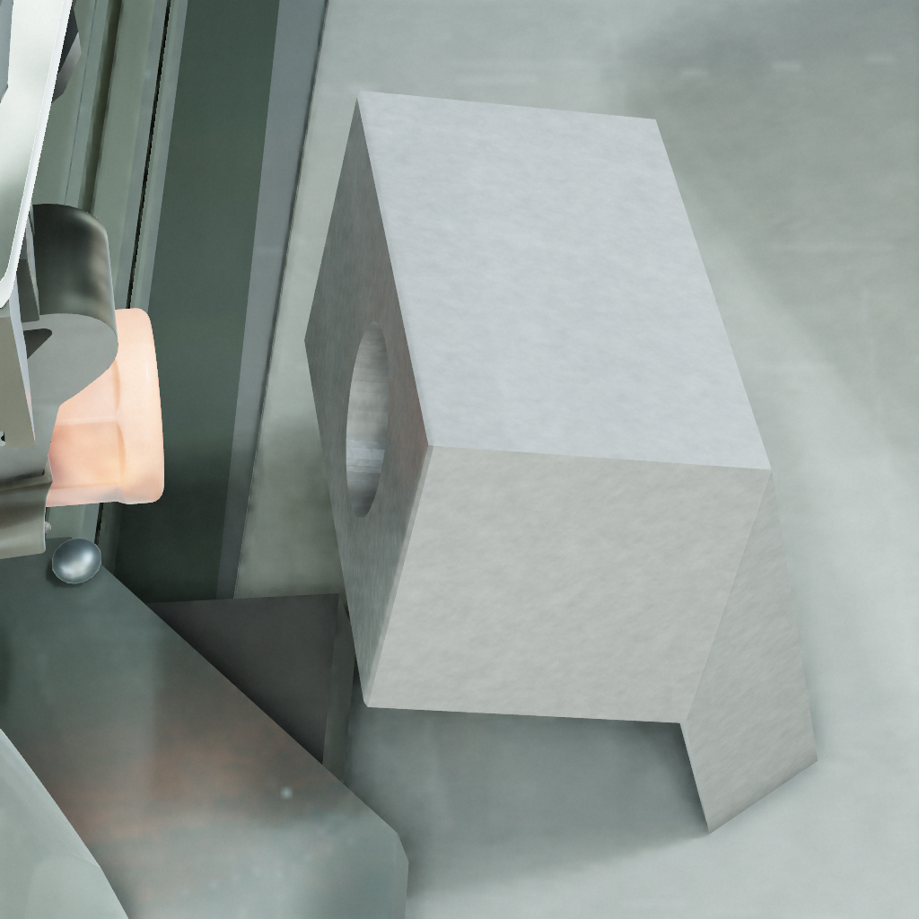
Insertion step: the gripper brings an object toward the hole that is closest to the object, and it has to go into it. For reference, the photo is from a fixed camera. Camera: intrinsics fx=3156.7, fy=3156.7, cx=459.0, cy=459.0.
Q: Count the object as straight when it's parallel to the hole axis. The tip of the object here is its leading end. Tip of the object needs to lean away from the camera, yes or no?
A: Yes
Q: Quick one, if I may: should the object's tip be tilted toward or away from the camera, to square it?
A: Away
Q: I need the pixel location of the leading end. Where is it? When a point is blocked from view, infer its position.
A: (155, 404)
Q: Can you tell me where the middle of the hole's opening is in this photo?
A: (366, 420)
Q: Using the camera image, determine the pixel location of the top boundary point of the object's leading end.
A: (148, 307)
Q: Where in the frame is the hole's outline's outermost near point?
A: (387, 421)
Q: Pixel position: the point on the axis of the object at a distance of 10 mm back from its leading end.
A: (88, 409)
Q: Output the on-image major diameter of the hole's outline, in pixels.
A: 197 px
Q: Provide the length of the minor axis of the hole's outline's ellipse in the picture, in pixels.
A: 40 px
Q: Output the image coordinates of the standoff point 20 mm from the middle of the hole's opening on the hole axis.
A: (236, 410)
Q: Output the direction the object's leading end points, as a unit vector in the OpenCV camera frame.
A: [0.99, -0.08, 0.15]
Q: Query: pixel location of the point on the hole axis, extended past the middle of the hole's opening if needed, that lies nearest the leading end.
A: (155, 404)
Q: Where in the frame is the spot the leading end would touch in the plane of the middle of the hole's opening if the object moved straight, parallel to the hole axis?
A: (366, 419)
